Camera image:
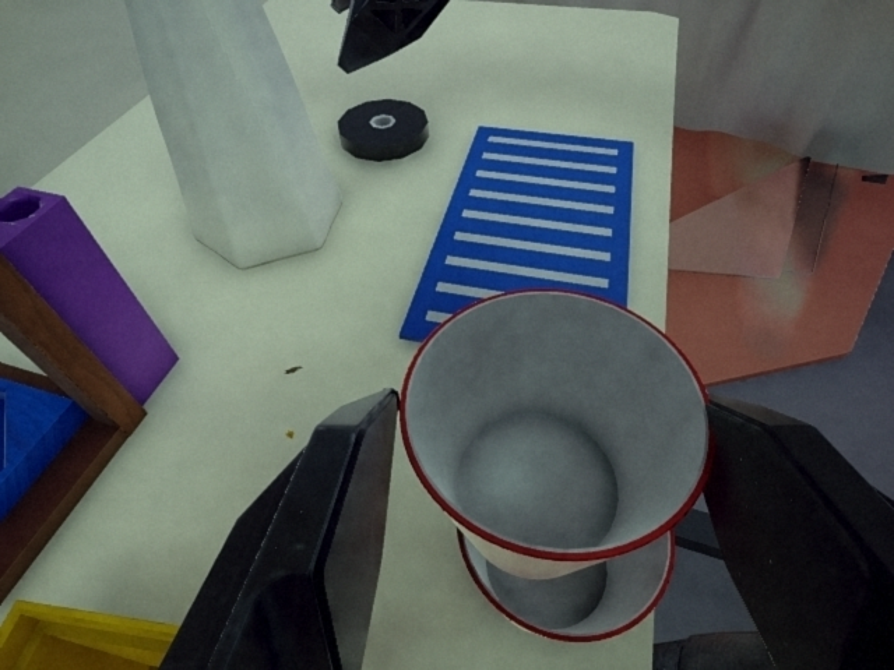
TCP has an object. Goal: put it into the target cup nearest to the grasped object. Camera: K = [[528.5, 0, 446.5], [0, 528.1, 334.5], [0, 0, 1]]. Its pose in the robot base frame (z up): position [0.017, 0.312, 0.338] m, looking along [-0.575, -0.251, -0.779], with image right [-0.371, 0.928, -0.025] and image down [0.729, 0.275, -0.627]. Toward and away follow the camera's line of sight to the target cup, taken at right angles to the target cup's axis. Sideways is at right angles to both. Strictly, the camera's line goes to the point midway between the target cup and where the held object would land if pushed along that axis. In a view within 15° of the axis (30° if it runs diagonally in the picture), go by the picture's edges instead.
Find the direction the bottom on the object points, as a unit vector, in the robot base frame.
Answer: [-0.02, 0.02, -1.00]
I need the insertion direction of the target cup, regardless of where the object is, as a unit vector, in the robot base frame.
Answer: [0.00, 0.00, -1.00]
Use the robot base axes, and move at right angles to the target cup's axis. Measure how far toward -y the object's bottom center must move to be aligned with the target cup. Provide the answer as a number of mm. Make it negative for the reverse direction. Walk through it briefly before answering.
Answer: Move to the right ≈ 8.3 mm, along [0.05, 1.00, 0.00]
Move further from the camera ≈ 0.8 mm, along [-1.00, 0.05, 0.00]
y: 8.3 × 1.0 + 0.8 × 0.05 = 8.3 mm
Final answer: -8.3
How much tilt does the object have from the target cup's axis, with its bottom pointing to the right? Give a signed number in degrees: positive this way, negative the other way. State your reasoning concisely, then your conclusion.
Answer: Bottom at (532, 504)
50 mm back along its center line: (552, 399)
If it were straight, that would be at (560, 397)
The difference has a component of 7.0 px to the left
At about 5.85 px/mm, that's 7.0 / 5.85 = 1.2 mm
Its tail end leans asin(1.2 / 50) = 1° that way, so its bottom points to the right
Final answer: +1
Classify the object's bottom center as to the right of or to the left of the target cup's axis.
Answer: Left
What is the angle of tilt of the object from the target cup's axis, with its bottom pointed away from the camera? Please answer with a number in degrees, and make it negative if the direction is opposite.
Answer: +1
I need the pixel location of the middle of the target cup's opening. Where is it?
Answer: (563, 519)
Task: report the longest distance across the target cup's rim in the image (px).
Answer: 216
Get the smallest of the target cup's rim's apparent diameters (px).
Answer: 189
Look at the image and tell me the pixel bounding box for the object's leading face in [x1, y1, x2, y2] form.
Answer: [460, 439, 604, 580]
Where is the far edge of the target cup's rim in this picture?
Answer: (589, 436)
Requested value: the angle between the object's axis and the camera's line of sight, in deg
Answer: 21
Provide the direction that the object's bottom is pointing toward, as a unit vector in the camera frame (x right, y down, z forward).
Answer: [0.06, 0.62, 0.78]
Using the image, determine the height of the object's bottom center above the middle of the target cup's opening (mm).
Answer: 3.4
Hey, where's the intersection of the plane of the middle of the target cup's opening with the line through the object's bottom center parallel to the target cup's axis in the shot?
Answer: (530, 509)
